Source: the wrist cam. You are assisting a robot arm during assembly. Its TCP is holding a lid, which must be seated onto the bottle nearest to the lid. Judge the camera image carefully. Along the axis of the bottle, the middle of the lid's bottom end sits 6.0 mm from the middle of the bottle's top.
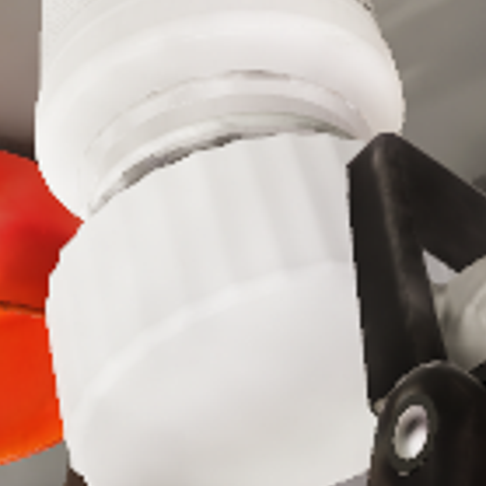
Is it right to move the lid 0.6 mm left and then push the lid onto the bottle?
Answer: Not yet. Tilt the lid's back end 6° left and 5° away from the camera, pivoting on its leading end. Then make that move, and guide it straight on.
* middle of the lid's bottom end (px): [246, 270]
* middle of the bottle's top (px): [236, 229]
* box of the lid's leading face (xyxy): [45, 132, 432, 386]
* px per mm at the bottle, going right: 7.5
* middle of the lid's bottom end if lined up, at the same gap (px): [242, 269]
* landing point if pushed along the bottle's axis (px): [240, 230]
